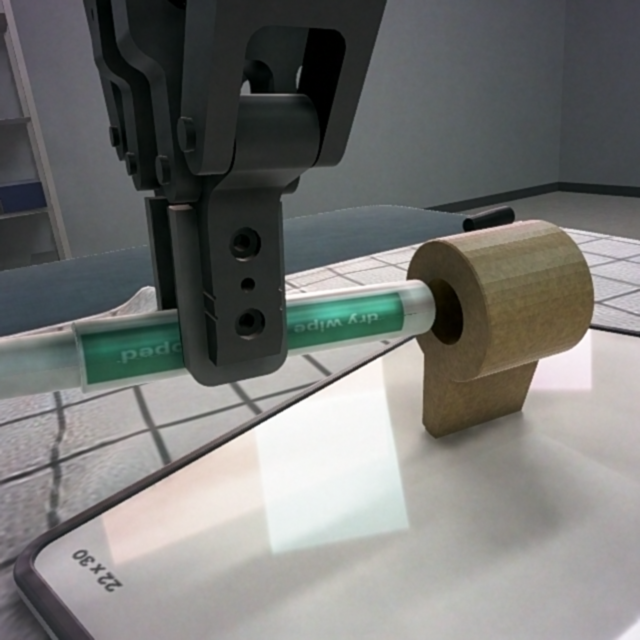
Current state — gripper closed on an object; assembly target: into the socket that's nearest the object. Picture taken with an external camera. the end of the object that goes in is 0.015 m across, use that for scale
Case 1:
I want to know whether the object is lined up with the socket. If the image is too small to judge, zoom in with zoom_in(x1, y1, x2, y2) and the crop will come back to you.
zoom_in(240, 140, 490, 390)
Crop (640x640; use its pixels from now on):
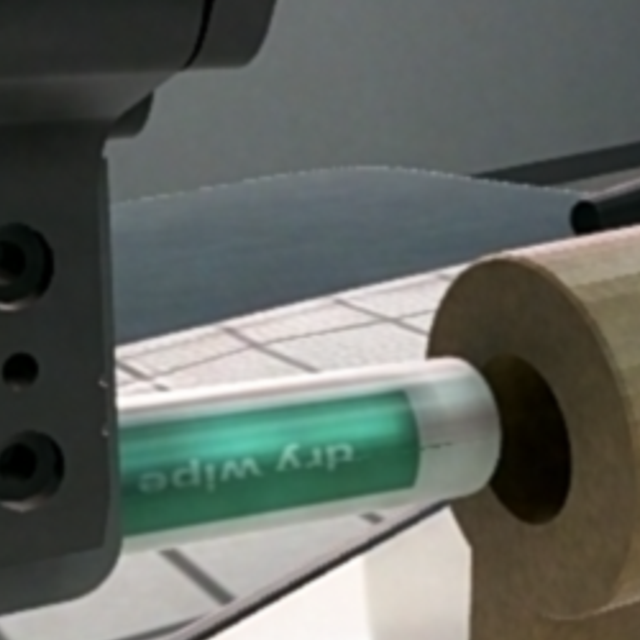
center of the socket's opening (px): x=519, y=439
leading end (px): x=463, y=425
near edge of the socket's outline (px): x=567, y=428
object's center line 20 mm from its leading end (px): x=304, y=449
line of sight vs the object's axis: 54°
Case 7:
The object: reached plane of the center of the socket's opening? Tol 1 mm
no
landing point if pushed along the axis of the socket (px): x=500, y=416
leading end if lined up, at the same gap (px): x=481, y=449
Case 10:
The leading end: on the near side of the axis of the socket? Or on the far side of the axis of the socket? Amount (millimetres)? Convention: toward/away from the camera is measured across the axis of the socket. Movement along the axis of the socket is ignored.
2.6 mm to the far side
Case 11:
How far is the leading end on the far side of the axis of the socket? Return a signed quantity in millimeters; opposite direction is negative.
2.6
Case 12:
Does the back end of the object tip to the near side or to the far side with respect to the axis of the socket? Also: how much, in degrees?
7° to the near side
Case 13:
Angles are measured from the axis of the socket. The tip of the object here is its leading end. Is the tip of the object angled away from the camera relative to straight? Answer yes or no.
yes
